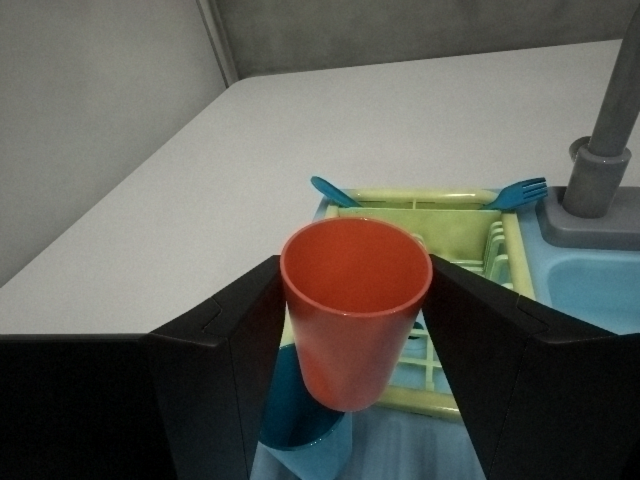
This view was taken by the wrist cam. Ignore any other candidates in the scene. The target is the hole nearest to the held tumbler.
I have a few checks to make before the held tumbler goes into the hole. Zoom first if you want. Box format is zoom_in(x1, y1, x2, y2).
zoom_in(170, 140, 510, 480)
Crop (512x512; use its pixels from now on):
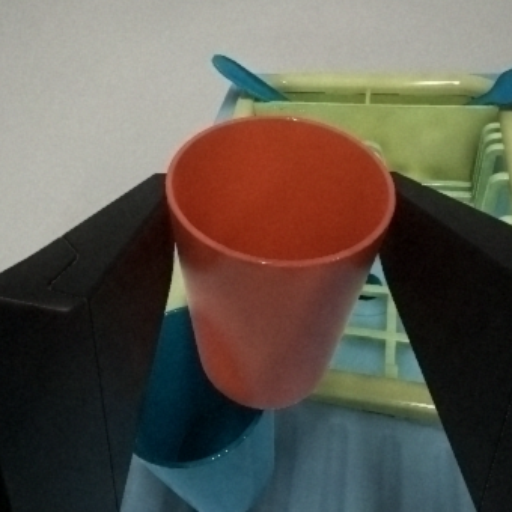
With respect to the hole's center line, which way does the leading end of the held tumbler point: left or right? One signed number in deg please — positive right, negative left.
-11.0
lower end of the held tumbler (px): [263, 347]
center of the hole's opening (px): [188, 376]
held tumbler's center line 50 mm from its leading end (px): [278, 190]
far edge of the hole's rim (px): [170, 313]
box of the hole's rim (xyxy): [112, 308, 265, 461]
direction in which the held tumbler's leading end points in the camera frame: [-0.01, 0.79, 0.61]
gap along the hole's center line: 5 mm
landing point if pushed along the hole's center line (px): [266, 358]
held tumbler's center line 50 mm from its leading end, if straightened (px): [228, 204]
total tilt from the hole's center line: 11.0°
